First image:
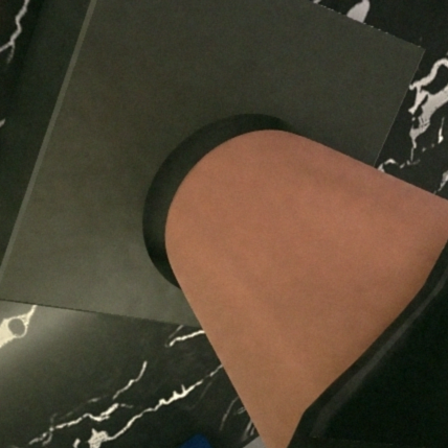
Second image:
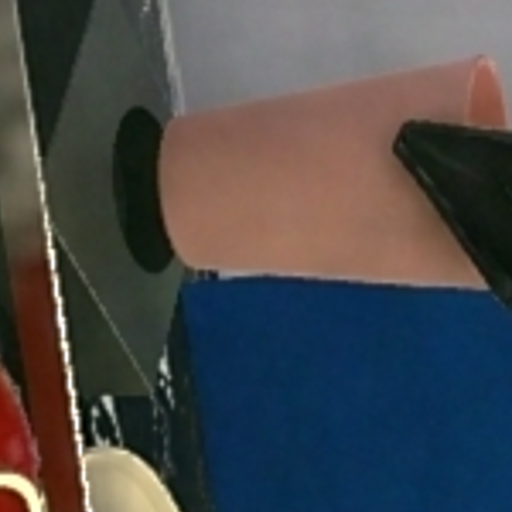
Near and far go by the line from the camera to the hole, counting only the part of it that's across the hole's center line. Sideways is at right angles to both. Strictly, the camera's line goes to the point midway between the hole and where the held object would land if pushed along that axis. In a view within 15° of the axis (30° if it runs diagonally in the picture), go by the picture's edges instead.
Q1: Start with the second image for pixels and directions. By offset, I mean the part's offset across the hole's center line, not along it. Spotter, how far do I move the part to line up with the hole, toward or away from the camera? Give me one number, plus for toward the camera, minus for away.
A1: -7 mm
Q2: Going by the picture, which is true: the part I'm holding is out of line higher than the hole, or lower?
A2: lower
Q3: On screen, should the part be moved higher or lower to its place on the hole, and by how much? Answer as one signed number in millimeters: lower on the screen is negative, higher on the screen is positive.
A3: +1 mm
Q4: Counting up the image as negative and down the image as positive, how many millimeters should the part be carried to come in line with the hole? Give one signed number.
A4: -1 mm
